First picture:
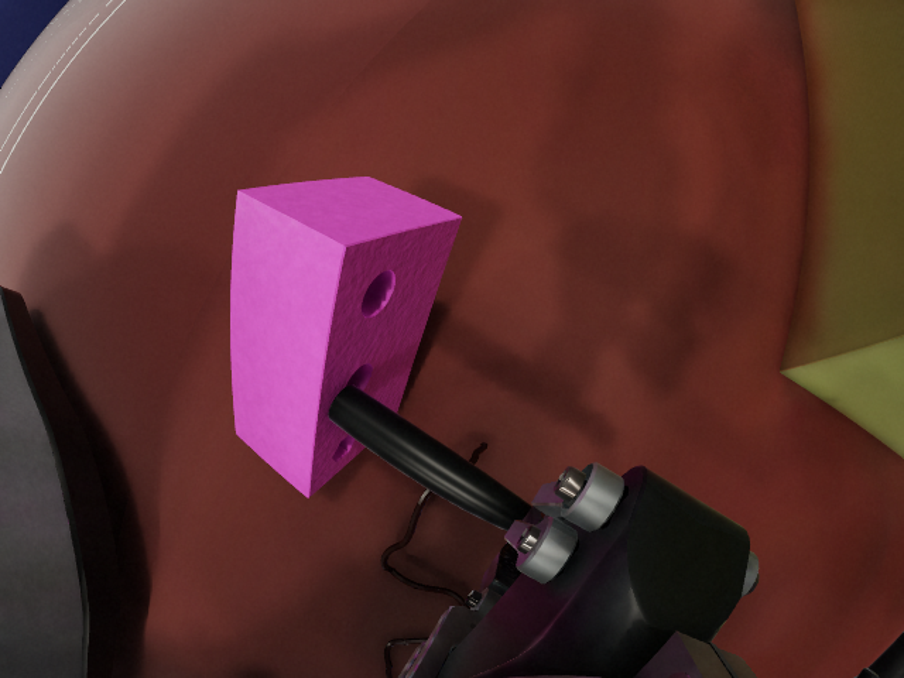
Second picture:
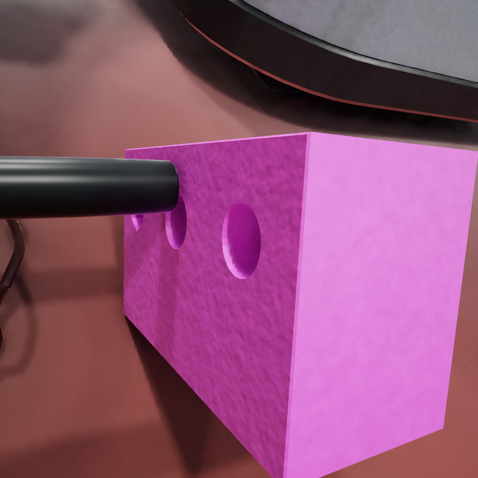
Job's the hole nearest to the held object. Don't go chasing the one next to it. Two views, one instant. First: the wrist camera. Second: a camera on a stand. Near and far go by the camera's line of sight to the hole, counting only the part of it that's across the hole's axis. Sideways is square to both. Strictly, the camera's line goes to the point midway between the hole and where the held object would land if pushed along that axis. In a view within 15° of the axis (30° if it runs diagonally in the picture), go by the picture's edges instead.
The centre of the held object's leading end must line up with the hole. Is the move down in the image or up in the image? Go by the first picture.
Up

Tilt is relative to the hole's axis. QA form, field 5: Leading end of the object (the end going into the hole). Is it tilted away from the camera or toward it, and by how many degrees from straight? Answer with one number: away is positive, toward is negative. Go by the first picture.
-3.2°

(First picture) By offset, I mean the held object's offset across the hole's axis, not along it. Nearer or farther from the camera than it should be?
nearer
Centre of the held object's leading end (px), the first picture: [341, 401]
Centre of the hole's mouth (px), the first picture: [358, 383]
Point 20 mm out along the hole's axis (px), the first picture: [391, 406]
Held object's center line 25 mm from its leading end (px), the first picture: [385, 432]
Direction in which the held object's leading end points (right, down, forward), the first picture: [-0.84, -0.50, 0.20]
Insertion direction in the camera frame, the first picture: [-0.84, -0.48, 0.25]
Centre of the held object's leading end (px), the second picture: [171, 186]
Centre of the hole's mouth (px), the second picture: [175, 220]
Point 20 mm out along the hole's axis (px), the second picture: [122, 221]
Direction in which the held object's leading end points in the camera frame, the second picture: [0.89, -0.06, 0.46]
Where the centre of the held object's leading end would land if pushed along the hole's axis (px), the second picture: [172, 186]
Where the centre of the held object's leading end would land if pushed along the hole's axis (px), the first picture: [339, 400]

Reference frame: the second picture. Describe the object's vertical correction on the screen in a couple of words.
Move it down

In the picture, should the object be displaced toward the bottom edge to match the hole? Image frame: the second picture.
Yes

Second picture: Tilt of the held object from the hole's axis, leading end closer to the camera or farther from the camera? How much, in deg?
2.5° closer

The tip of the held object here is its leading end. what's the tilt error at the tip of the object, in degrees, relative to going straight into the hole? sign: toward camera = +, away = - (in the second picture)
+2.5°
